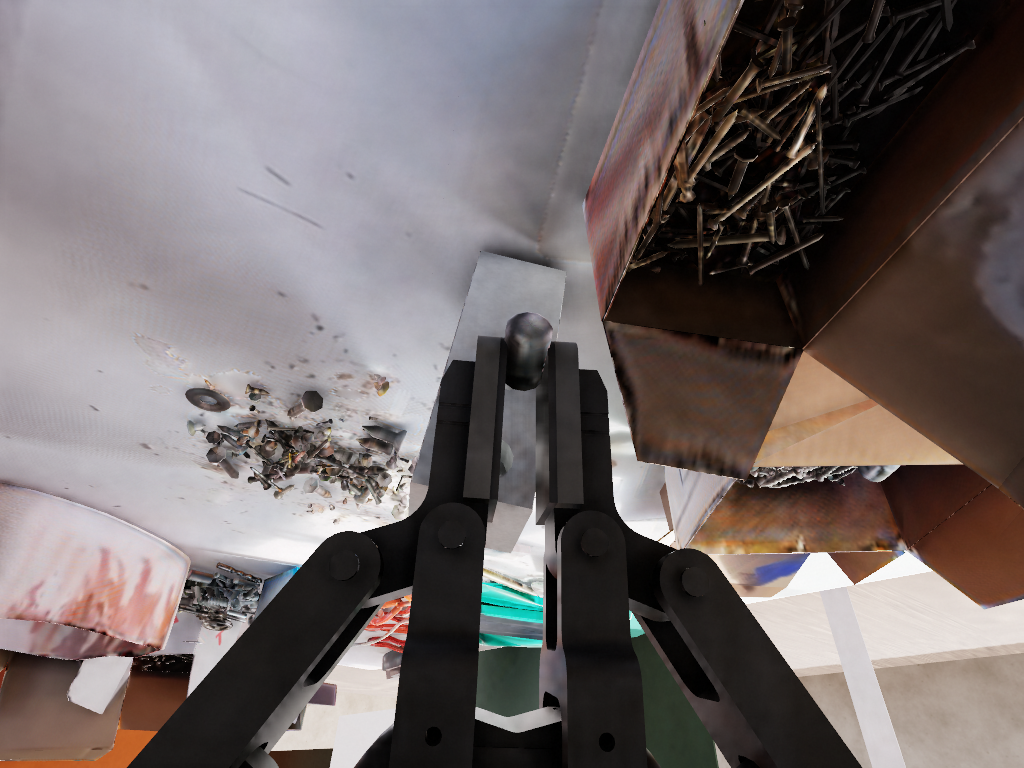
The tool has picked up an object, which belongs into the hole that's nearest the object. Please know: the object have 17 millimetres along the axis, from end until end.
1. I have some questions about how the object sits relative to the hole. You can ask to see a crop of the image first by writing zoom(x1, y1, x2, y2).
zoom(360, 260, 590, 490)
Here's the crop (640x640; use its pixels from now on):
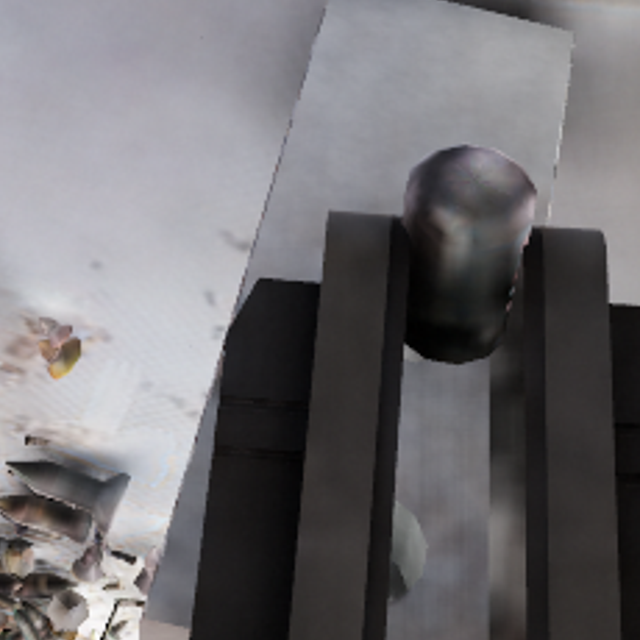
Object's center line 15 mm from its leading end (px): [470, 199]
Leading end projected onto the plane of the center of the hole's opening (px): [403, 466]
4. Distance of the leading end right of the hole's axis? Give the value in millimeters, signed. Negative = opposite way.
1.6
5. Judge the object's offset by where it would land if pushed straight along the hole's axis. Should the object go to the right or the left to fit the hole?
It should go to the left.
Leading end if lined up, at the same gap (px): [405, 400]
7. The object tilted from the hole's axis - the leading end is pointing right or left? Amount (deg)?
Right, 4.9°
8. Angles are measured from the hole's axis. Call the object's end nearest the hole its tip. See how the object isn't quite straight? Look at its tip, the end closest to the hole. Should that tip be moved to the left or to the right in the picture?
Left
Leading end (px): [450, 315]
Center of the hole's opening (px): [361, 546]
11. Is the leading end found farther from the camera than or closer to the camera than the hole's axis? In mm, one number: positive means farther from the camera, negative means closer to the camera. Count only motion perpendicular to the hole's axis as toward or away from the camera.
9.8
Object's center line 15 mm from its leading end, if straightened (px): [487, 200]
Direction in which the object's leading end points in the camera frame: [-0.08, 0.58, 0.81]
